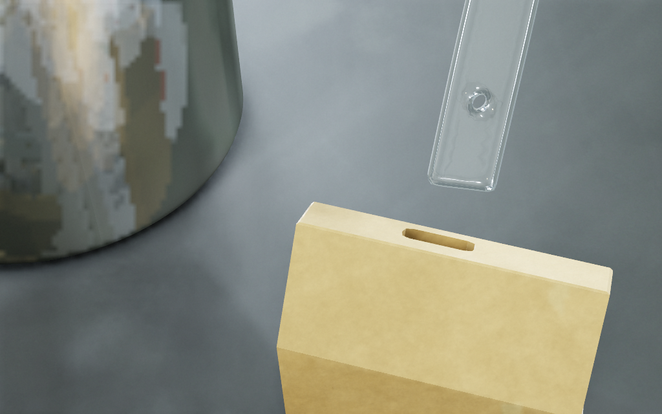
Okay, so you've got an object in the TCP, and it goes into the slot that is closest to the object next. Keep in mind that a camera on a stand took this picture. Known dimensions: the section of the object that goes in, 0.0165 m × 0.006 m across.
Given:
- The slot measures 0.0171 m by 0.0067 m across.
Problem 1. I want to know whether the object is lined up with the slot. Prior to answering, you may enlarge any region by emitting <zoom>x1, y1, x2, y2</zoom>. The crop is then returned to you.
<zoom>270, 0, 610, 340</zoom>
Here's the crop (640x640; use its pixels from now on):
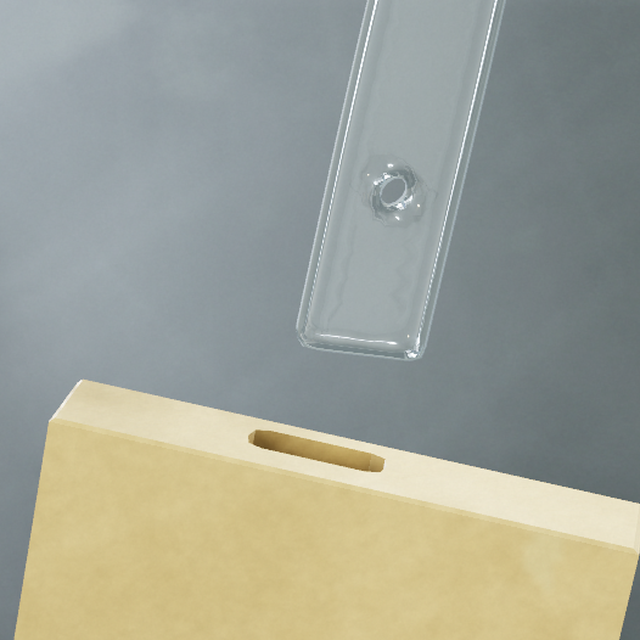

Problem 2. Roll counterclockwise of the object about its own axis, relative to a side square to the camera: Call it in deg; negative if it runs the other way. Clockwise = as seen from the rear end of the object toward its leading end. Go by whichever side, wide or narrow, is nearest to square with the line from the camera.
+19

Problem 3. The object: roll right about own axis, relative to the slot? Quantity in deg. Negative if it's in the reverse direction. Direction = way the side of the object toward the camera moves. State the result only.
+23

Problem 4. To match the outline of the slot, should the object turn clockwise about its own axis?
Yes

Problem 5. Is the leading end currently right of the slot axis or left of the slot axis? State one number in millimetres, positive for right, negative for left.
+2

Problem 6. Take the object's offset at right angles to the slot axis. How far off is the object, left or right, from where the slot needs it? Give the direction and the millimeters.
2 mm right

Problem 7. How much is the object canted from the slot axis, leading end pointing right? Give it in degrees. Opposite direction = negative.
0

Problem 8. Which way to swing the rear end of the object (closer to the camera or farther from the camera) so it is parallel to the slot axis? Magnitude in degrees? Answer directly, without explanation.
5° closer

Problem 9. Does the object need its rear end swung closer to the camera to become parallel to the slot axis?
Yes
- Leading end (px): [357, 353]
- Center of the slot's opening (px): [317, 450]
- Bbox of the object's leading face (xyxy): [294, 341, 420, 366]
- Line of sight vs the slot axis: 70°
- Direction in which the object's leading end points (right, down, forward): [-0.17, 0.95, 0.26]
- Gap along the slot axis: 13 mm
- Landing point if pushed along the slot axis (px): [337, 453]
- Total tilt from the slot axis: 5°
